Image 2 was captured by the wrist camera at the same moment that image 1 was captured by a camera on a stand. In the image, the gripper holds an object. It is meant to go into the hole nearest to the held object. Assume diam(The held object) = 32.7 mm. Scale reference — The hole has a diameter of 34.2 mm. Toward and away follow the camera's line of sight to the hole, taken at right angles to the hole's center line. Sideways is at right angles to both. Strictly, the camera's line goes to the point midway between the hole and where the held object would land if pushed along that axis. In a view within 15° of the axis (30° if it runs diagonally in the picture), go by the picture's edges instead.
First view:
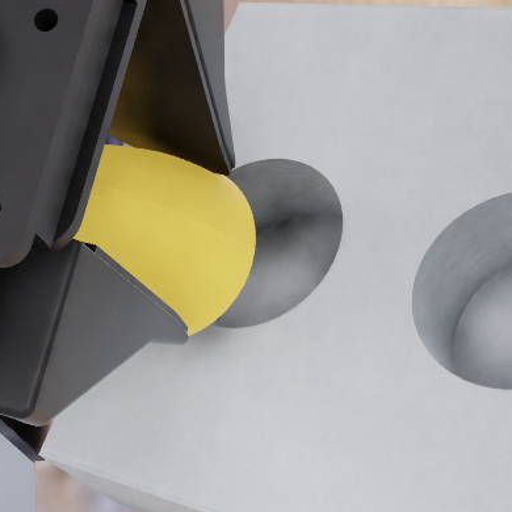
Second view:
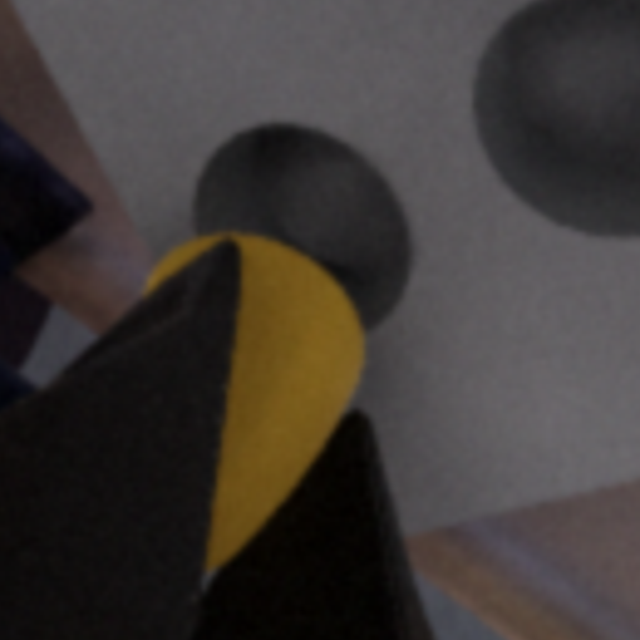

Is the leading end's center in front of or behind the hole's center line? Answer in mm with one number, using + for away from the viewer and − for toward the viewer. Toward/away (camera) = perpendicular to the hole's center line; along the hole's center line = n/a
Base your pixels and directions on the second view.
11.9
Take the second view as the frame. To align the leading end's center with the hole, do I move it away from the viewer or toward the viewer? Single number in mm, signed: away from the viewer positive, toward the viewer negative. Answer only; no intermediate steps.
-11.9
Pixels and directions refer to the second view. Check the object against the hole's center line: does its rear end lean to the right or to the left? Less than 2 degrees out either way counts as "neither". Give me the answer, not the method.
Right
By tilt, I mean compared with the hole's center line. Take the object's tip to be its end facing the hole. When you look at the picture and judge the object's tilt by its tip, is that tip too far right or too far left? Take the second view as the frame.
The tip is too far left.
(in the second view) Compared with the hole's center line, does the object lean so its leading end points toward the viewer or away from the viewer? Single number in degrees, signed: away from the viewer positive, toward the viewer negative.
-1
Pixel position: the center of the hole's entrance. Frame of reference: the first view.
(252, 241)
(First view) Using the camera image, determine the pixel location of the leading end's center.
(174, 253)
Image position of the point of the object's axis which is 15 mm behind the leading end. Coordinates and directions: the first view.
(130, 227)
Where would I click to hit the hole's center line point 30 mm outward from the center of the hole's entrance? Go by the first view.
(172, 156)
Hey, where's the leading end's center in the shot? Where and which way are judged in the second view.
(252, 328)
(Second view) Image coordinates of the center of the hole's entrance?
(298, 234)
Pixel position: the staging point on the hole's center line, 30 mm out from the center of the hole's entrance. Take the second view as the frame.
(202, 356)
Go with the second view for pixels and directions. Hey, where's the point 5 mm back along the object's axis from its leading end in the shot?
(241, 353)
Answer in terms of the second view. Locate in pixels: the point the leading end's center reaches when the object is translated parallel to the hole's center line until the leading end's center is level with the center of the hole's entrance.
(273, 300)
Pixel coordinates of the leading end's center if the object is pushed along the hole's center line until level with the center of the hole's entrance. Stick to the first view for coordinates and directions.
(193, 271)
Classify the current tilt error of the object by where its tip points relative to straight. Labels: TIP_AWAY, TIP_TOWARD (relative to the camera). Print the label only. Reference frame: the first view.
TIP_AWAY
